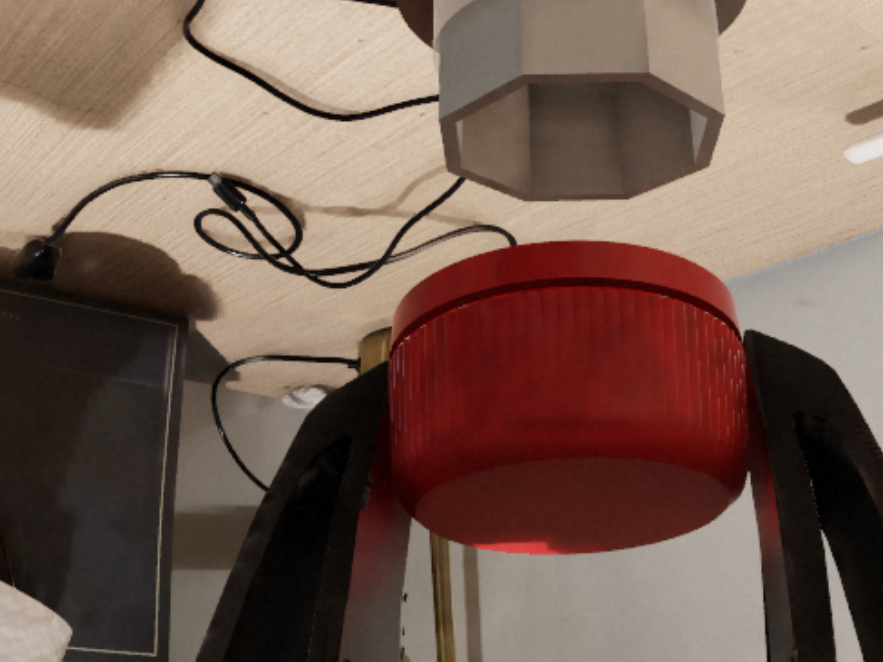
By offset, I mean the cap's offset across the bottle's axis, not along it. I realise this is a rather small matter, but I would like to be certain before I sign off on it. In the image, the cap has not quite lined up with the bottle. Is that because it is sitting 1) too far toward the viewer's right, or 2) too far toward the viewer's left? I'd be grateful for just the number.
2

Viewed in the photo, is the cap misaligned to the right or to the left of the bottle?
Left

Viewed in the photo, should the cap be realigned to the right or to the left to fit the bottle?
Right

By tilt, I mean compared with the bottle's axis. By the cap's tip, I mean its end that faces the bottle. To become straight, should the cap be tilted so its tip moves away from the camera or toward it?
It should be tilted so its tip moves toward the camera.

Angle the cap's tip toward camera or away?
toward

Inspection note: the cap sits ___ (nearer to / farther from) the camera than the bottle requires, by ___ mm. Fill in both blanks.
Farther from, 8.5 mm

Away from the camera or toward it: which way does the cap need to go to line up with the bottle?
toward

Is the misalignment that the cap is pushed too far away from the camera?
Yes
